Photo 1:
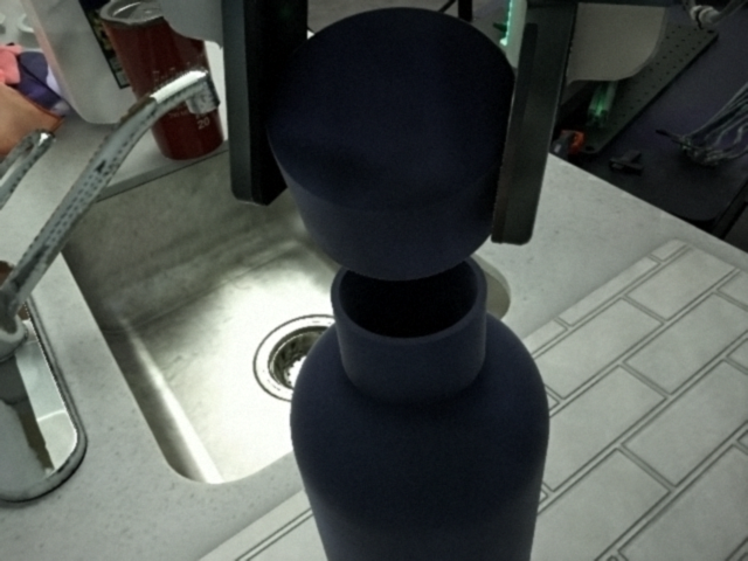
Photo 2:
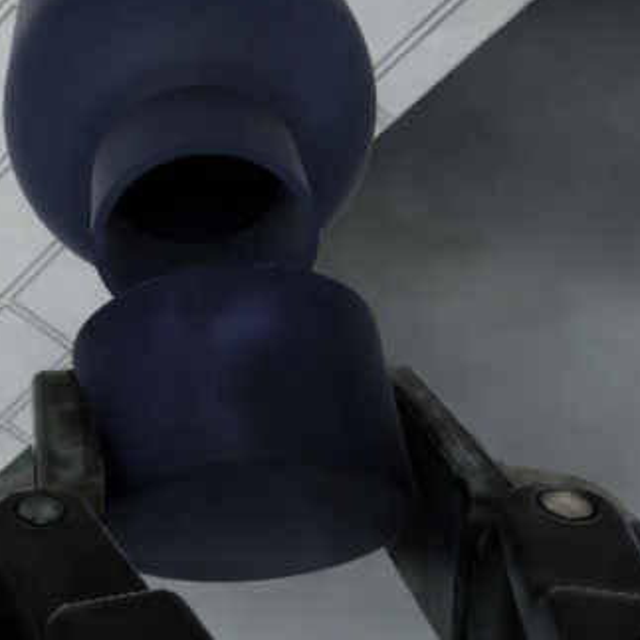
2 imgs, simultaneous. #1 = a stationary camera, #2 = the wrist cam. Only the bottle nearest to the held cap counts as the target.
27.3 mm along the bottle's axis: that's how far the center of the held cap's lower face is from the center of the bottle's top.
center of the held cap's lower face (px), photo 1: [401, 187]
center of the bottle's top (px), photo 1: [407, 286]
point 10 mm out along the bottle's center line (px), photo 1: [405, 253]
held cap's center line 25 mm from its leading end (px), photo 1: [390, 107]
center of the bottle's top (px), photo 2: [204, 242]
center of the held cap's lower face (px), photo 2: [220, 343]
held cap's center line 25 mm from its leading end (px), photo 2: [245, 511]
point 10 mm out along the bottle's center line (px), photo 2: [209, 276]
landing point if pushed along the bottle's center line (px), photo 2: [205, 241]
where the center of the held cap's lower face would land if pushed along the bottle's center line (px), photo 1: [408, 286]
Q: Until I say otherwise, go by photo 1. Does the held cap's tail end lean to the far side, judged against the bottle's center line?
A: no
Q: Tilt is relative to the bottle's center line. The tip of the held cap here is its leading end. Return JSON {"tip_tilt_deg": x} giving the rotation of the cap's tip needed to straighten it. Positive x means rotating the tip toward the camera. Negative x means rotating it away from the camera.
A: {"tip_tilt_deg": 23}
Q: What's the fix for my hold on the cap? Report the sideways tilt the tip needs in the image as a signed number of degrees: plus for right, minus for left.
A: -2°
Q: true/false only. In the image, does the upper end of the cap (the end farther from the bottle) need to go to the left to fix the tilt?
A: false
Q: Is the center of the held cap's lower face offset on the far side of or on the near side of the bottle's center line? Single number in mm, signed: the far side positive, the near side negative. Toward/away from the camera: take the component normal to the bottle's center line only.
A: 0.2
